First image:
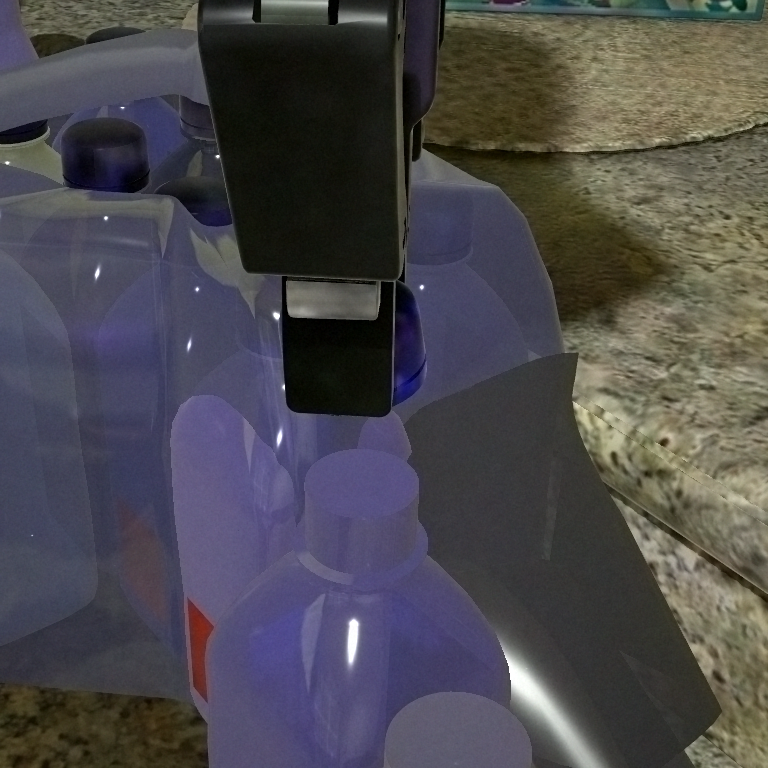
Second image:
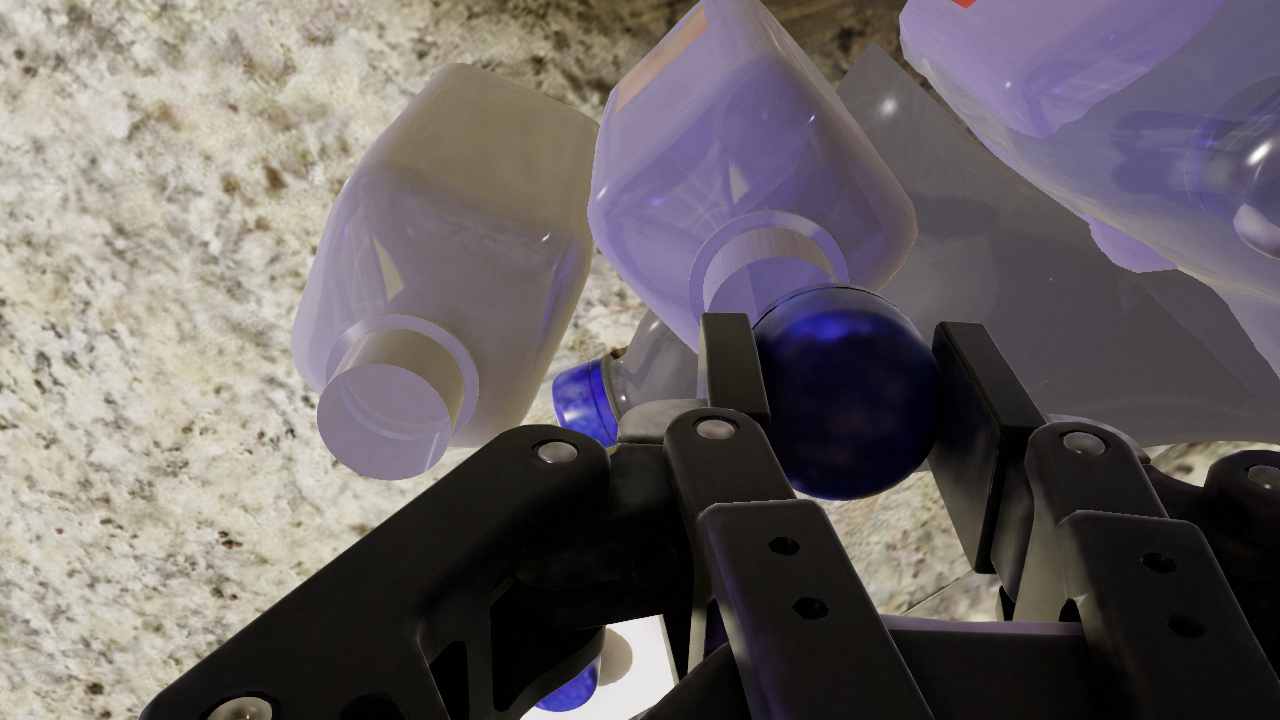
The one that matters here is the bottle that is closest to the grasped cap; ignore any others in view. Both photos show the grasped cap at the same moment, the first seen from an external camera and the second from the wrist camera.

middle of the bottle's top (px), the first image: [362, 482]
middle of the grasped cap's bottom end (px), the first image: [357, 376]
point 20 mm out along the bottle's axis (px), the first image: [364, 408]
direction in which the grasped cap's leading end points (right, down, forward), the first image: [0.11, 0.83, 0.54]
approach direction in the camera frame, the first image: [-0.04, 0.84, 0.54]
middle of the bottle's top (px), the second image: [777, 323]
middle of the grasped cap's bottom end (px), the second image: [828, 373]
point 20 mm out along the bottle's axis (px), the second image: [789, 372]
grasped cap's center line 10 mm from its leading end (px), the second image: [837, 394]
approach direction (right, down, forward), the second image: [0.01, -0.44, 0.90]
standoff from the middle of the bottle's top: 24.6 mm
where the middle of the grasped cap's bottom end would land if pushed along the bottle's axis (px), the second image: [808, 312]
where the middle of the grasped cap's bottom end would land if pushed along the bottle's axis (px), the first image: [354, 467]

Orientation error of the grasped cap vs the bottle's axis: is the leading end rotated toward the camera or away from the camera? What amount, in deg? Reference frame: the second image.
away, 8.3°

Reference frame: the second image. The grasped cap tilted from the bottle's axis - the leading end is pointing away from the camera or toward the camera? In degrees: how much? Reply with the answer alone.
away, 8.3°

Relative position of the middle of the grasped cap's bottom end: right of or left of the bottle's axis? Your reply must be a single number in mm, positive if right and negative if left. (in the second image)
5.9

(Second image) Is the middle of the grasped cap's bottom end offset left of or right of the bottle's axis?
right
